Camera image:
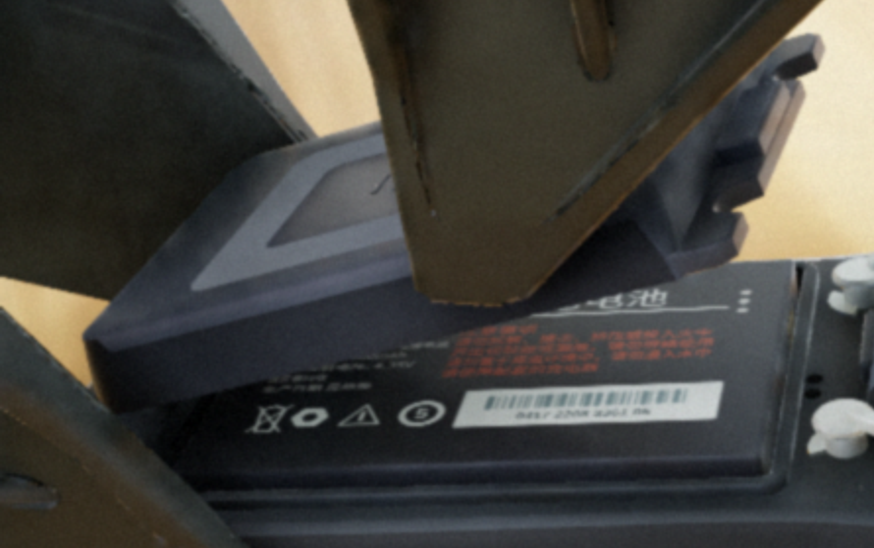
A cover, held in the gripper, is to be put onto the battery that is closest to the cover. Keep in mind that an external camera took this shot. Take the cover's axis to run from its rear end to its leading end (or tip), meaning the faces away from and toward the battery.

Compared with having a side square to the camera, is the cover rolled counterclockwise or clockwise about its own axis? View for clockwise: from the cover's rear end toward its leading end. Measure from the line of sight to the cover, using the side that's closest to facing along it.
Clockwise
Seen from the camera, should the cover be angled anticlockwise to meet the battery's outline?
Yes
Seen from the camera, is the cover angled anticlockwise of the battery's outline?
No
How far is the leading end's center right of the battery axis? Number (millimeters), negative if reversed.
-2.3
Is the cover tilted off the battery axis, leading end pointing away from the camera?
No
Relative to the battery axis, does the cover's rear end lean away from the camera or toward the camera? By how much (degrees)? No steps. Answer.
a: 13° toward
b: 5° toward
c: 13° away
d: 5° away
d
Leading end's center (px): [454, 232]
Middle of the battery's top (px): [496, 356]
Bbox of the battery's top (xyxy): [163, 251, 795, 474]
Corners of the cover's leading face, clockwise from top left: [249, 207], [829, 45], [736, 266], [53, 431]
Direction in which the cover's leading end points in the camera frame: [0.37, 0.87, 0.34]
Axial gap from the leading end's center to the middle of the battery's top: 18.4 mm
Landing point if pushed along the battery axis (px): [479, 359]
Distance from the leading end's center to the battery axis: 2.3 mm
